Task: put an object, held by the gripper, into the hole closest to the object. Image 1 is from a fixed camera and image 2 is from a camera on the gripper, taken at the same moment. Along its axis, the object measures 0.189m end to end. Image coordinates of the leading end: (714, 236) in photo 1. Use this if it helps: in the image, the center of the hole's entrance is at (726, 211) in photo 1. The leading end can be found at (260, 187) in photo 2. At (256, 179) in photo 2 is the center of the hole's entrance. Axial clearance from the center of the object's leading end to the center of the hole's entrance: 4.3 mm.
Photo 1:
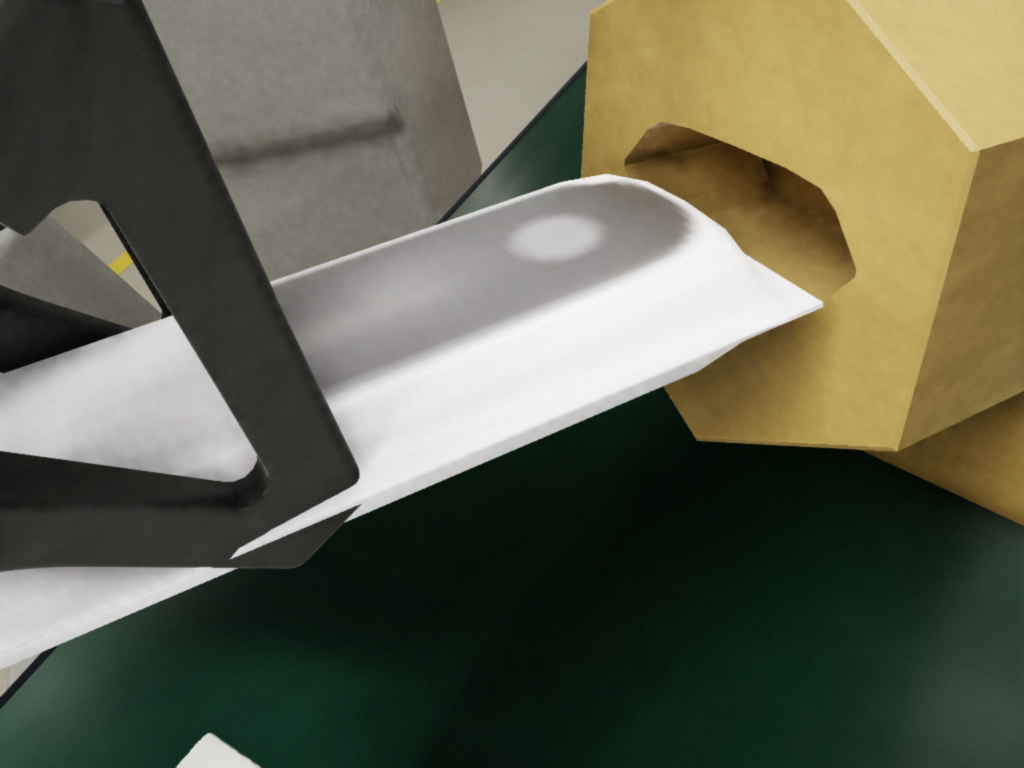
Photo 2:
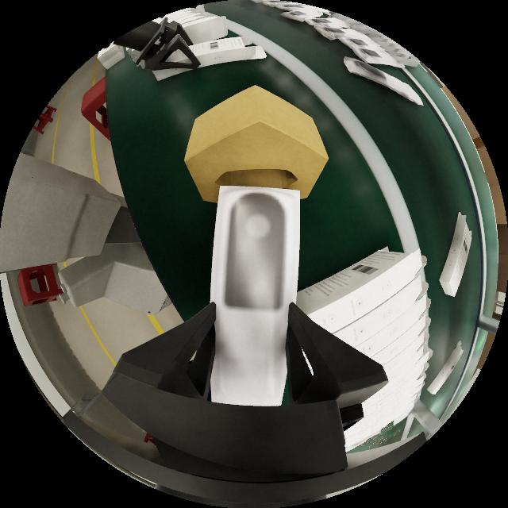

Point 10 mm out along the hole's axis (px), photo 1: (682, 224)
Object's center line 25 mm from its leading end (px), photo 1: (586, 285)
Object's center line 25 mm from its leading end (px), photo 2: (257, 223)
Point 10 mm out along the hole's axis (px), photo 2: (257, 192)
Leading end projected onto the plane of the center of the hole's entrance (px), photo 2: (259, 182)
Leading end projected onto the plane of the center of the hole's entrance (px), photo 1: (733, 231)
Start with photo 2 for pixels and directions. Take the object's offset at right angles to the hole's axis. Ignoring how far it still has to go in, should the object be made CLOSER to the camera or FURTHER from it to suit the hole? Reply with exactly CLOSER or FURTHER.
CLOSER
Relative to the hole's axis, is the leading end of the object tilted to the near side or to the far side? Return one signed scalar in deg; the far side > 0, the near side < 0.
-8
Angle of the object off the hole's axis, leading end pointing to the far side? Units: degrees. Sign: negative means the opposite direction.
-8
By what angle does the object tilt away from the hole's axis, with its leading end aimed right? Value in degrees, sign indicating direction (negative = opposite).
6
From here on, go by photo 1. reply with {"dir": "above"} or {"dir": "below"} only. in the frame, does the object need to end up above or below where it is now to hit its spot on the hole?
{"dir": "above"}
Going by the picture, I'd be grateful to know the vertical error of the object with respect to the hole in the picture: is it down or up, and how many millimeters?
Down, 3.4 mm
